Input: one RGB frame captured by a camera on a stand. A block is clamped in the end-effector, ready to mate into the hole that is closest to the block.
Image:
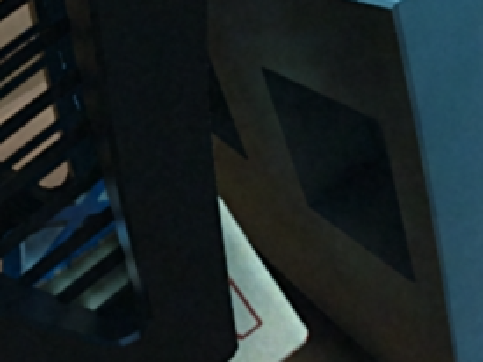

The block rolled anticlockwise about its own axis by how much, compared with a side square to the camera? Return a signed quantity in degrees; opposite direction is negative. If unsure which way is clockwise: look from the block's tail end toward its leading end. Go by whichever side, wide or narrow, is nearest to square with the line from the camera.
-25
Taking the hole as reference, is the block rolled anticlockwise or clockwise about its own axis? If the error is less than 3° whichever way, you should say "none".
anticlockwise
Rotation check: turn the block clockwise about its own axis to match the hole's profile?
yes
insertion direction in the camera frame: [0.79, -0.48, 0.40]
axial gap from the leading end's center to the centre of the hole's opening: 20.3 mm
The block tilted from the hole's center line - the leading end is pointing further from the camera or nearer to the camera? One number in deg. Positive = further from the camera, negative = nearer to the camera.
-3
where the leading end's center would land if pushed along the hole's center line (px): (330, 160)
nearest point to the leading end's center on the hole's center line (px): (230, 241)
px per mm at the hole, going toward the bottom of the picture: 6.2
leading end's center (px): (223, 228)
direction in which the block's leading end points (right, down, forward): [0.76, -0.54, 0.35]
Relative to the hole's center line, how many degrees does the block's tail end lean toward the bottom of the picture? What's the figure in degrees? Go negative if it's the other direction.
+4
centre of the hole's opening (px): (336, 173)
